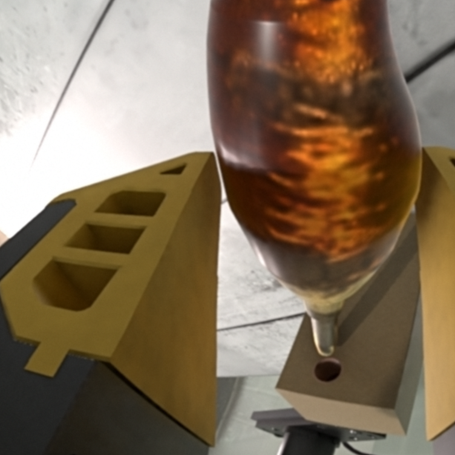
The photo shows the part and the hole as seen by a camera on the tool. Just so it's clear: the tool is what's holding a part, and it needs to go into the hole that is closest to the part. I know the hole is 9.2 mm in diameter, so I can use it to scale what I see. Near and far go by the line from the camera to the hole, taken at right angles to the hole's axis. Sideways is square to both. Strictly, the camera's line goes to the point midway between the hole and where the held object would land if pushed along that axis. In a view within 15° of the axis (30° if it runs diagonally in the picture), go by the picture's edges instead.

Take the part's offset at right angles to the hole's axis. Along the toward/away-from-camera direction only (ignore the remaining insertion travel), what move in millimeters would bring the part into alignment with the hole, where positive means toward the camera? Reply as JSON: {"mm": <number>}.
{"mm": 6.5}
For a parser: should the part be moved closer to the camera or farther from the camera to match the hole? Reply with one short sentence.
It should be moved closer to the camera.
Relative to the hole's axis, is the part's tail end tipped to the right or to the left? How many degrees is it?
11 deg right
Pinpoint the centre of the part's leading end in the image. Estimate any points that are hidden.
x=326, y=349
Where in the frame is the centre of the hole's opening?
x=327, y=369
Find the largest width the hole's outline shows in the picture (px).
28
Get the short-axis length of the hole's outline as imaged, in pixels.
23
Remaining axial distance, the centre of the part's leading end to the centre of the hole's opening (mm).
1.3 mm
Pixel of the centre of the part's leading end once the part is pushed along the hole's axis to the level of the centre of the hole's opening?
x=327, y=351
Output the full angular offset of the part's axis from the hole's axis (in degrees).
12
